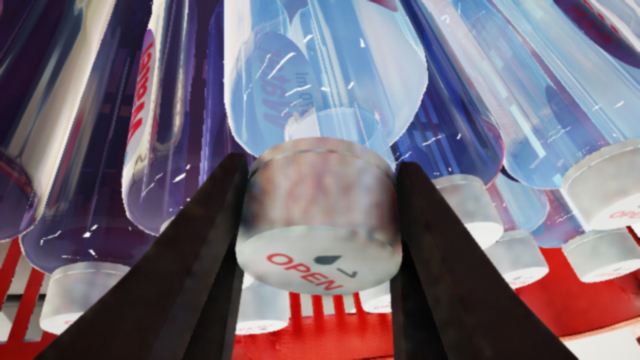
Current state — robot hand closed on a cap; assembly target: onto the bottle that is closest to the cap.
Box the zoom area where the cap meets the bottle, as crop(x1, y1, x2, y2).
crop(140, 50, 430, 340)
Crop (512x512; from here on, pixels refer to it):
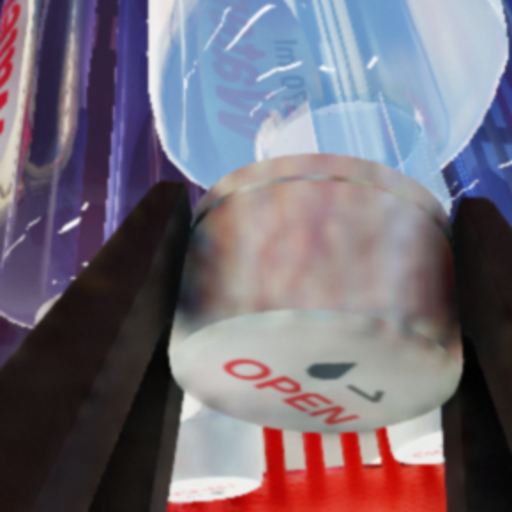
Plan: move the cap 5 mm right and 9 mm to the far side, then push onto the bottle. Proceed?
Not yet. Swing the cap's rear end 10° right and 3° to the far side, pivoting on its leading end. Then make that move, and push it straight on.
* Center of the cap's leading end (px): (321, 240)
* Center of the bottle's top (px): (361, 236)
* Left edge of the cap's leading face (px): (197, 247)
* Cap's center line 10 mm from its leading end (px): (317, 309)
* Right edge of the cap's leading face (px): (451, 232)
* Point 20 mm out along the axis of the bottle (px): (391, 367)
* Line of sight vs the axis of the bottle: 56°
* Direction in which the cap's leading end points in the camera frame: [0.04, -0.80, 0.60]
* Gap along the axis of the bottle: 6 mm
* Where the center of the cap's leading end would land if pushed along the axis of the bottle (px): (314, 205)
